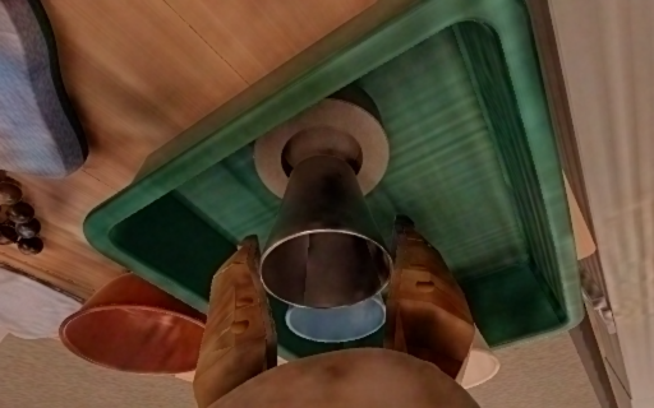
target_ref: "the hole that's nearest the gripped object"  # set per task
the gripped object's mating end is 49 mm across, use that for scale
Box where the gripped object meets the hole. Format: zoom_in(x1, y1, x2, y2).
zoom_in(150, 100, 410, 360)
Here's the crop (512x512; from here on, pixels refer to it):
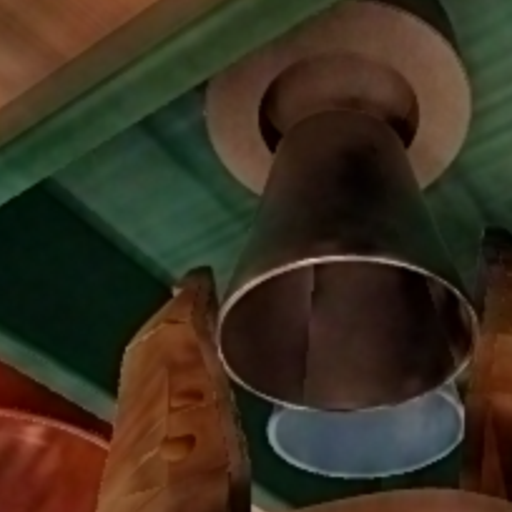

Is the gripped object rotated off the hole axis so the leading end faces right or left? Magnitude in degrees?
Right, 1°

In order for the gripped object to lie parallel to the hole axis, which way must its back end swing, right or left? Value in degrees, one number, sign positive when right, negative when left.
1

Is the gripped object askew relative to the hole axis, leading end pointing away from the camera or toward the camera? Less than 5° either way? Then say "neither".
neither

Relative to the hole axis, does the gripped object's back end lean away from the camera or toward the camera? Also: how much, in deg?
0°

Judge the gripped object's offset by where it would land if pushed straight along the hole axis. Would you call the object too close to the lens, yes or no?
No

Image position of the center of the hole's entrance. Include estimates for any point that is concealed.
(339, 121)

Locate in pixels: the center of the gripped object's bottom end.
(340, 158)

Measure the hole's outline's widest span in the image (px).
161 px

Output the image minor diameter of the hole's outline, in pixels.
129 px

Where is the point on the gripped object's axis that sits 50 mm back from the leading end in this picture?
(344, 267)

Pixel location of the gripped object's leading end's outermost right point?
(403, 155)

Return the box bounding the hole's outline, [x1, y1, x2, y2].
[258, 51, 419, 181]

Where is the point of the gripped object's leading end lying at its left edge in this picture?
(276, 161)

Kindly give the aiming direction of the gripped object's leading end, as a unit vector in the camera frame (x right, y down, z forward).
[-0.03, -0.69, 0.72]

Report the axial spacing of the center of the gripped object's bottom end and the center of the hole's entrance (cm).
0.46 cm

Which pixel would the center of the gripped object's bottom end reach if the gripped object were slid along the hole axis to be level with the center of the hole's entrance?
(339, 149)

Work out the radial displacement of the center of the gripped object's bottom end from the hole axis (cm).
1.24 cm
